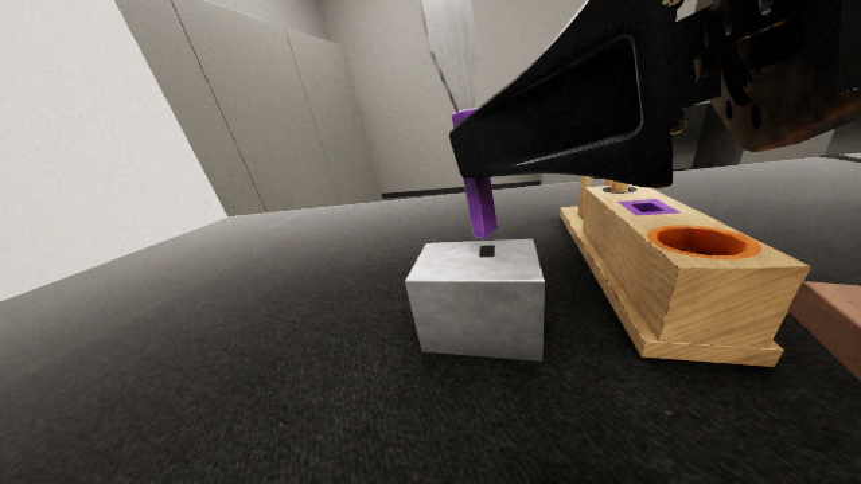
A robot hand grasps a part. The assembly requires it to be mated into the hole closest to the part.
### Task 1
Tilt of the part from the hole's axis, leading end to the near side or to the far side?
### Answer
near side
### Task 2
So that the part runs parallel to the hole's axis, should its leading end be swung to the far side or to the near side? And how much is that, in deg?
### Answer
1.8° to the far side
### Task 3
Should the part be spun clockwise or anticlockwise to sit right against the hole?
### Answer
anticlockwise
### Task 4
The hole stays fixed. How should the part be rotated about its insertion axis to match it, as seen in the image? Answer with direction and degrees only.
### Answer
counterclockwise 27.2 degrees
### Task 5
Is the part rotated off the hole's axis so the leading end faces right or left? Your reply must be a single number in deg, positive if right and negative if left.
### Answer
4.5
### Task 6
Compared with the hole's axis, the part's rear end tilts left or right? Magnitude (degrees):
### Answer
4.5° left
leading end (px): (486,233)
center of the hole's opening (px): (486,251)
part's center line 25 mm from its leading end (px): (478,189)
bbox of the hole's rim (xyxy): [478, 245, 494, 257]
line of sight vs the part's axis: 67.9°
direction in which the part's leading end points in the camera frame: [0.23, 0.90, 0.36]
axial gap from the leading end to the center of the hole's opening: 10.8 mm
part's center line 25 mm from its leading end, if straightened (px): (482,188)
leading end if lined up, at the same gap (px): (485,233)
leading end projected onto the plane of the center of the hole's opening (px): (487,250)
